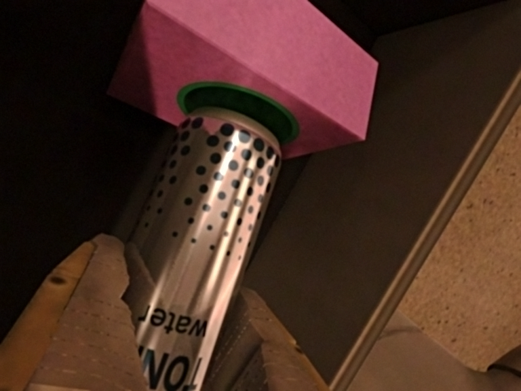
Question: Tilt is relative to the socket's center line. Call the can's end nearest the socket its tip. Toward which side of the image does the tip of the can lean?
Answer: Right
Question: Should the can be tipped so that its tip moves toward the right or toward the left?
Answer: Its tip should move toward the left.
